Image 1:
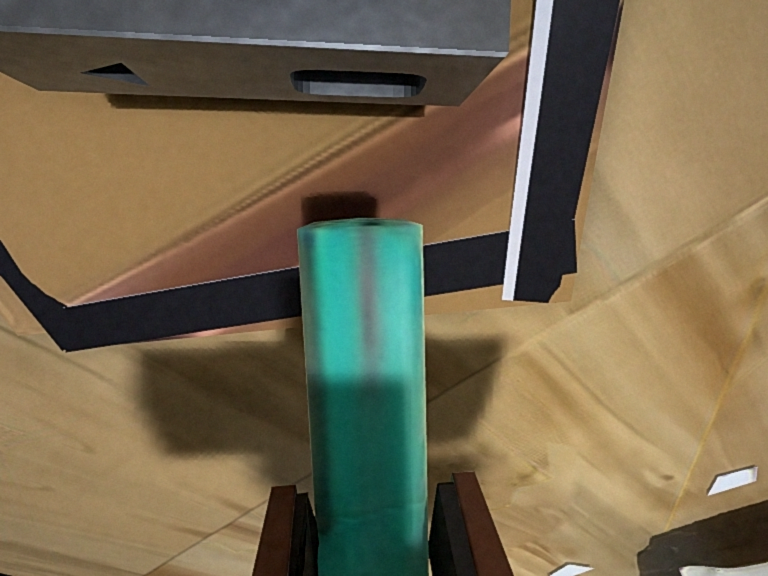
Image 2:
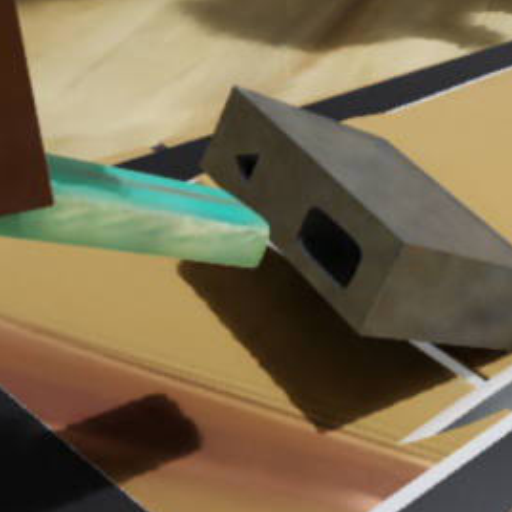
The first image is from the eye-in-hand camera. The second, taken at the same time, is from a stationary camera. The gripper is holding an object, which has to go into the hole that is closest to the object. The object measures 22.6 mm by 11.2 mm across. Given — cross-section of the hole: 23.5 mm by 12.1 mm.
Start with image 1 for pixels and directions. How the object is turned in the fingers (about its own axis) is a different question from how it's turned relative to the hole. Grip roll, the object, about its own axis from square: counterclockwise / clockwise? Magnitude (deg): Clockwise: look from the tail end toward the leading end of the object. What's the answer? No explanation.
Counterclockwise, 5°

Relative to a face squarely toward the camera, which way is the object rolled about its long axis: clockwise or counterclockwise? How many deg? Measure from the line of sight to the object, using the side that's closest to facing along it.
Counterclockwise, 3°

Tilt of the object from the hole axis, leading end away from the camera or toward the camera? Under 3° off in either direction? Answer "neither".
neither

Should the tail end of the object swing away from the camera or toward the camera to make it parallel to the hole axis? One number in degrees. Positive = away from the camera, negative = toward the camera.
-1

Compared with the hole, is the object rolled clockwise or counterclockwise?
Counterclockwise

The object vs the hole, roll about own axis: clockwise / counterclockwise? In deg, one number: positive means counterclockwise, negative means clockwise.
6
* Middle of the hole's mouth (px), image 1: (358, 84)
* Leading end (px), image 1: (360, 217)
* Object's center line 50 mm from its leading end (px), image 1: (370, 469)
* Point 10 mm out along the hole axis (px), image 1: (358, 142)
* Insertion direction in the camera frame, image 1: [0.00, -0.99, -0.12]
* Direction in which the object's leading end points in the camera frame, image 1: [-0.03, -0.99, -0.15]
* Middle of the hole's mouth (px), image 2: (328, 247)
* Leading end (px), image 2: (241, 228)
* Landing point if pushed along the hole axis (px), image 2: (329, 246)
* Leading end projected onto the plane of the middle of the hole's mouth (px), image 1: (359, 84)
